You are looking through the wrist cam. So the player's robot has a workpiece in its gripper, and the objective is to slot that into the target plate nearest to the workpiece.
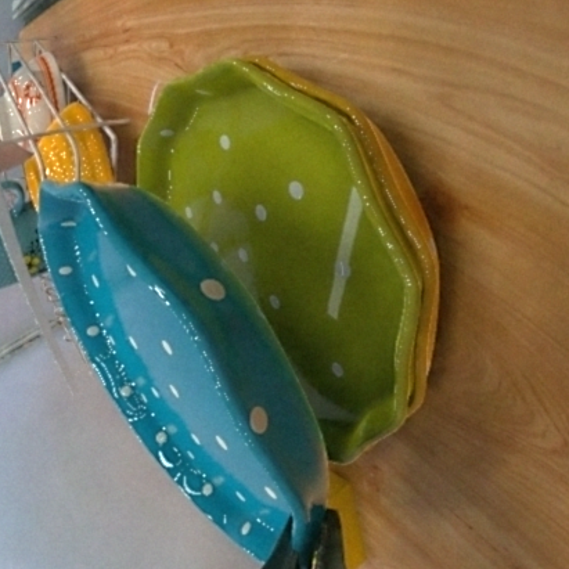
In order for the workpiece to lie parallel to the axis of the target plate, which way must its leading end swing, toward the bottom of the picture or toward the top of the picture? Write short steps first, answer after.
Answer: Leading end at (185, 369)
20 mm back along its center line: (150, 393)
If it were straight, that would be at (148, 391)
The difference has a component of 2.9 px toward the bottom of the picture
At about 2.25 px/mm, that's 2.9 / 2.25 = 1.3 mm
Its rear end leans asin(1.3 / 20) = 4° that way, so its leading end points toward the top of the picture
So: Down
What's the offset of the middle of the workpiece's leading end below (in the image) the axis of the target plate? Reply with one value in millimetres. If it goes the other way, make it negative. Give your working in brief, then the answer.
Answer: Leading end at (185, 369), target plate at (228, 284)
Gap along the axis ≈ 33.4 mm
Pushed straight in, it lands at (243, 336)
Its miss has a component of 53.1 px toward the bottom of the picture
Scale that way ≈ 2.09 px/mm
Offset = 53.1 / 2.09 = 25.4 mm
So: 25.4
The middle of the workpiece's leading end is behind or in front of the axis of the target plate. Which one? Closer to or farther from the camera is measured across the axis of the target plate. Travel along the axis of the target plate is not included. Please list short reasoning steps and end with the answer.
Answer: Leading end at (185, 369), target plate at (228, 284)
Gap along the axis ≈ 33.4 mm
Pushed straight in, it lands at (243, 336)
Its miss has a component of 10.4 px away from the viewer
Scale that way ≈ 0.95 px/mm
Offset = 10.4 / 0.95 = 10.9 mm
So: Behind
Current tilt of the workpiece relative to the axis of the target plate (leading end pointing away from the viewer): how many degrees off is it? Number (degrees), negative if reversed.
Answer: 1
